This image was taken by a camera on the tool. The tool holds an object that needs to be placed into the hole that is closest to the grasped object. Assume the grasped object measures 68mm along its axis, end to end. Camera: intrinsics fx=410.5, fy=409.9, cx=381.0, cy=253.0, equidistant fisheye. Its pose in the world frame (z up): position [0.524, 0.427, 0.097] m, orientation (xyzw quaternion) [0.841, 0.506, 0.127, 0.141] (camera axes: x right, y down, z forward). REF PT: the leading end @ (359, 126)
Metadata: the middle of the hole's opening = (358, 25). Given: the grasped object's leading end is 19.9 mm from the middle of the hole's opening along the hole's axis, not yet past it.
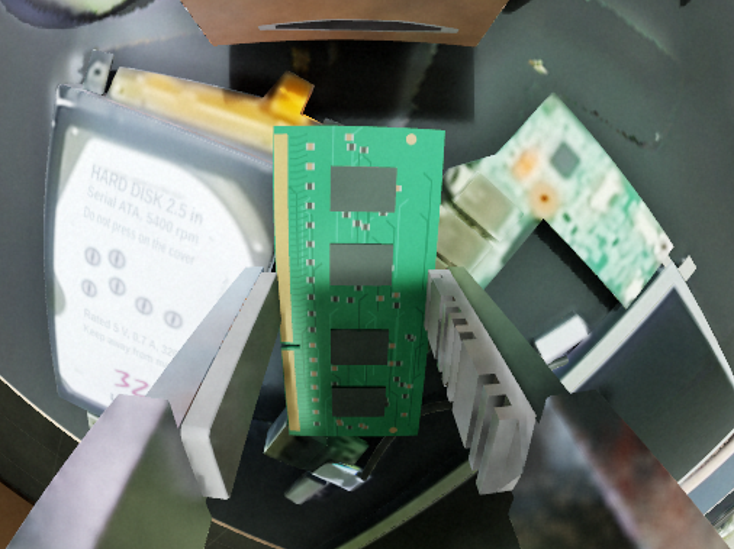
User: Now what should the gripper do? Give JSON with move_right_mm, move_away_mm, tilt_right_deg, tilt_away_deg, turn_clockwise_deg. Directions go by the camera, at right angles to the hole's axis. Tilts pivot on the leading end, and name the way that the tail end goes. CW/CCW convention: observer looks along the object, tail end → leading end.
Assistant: {"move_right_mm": -0.4, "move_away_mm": -0.4, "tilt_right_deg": 1, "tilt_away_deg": -15, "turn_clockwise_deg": 0}
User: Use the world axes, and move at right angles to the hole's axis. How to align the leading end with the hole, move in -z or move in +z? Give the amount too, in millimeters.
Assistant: +z, 0.4 mm
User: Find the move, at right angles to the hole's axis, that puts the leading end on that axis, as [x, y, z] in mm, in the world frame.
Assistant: [-0.3, -0.3, 0.4]
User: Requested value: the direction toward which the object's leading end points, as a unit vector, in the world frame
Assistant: [-0.87, 0.49, -0.06]
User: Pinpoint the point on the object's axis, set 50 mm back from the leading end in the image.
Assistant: (353, 374)
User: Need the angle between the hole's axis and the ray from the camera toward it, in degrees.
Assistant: 61°
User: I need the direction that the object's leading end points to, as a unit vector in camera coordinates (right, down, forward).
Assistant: [0.04, -0.95, -0.30]
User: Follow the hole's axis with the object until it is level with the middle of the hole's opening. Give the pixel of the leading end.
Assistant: (360, 26)
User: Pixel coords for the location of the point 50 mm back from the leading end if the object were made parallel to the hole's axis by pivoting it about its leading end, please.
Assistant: (359, 406)
